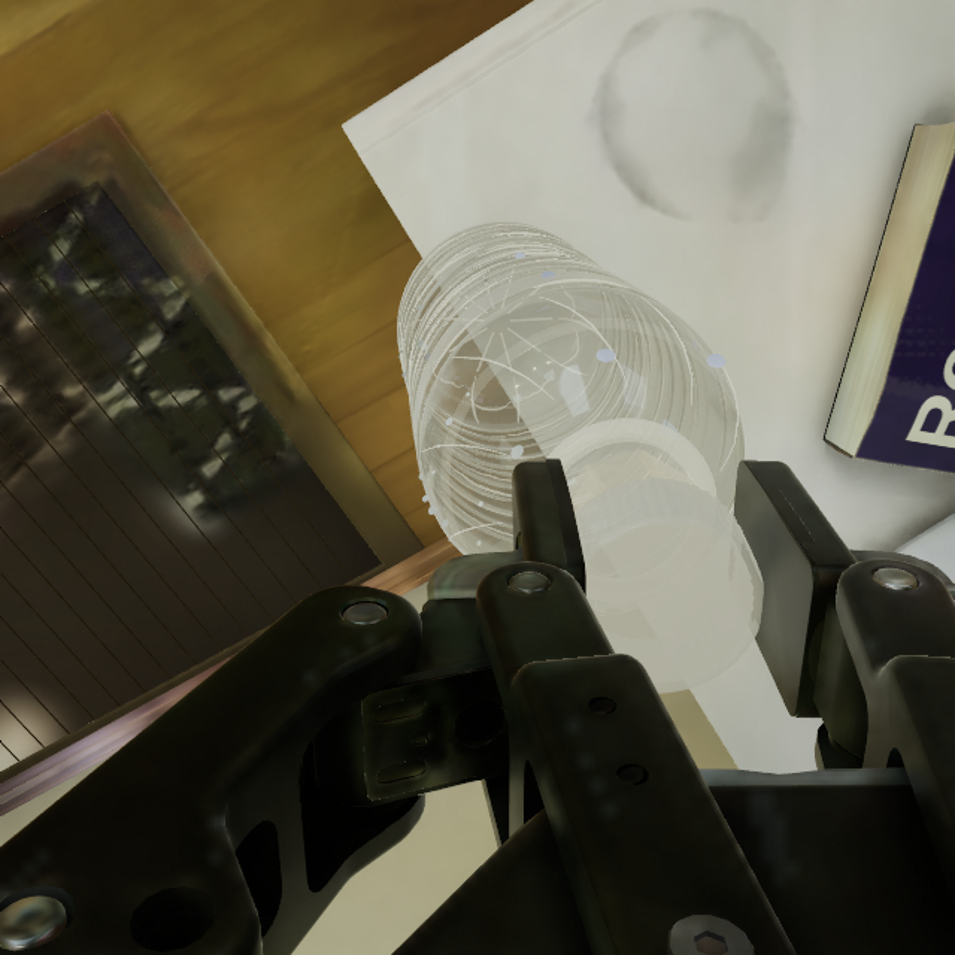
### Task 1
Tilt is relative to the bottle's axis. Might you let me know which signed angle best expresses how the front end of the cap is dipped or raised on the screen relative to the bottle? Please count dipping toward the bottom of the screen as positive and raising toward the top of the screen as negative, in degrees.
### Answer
-4°
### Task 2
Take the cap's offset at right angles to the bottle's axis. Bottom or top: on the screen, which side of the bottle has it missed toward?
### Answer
bottom
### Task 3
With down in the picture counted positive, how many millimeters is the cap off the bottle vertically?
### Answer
2 mm
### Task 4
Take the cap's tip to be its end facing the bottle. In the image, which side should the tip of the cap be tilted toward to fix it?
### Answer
Left
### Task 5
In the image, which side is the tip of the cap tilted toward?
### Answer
Right
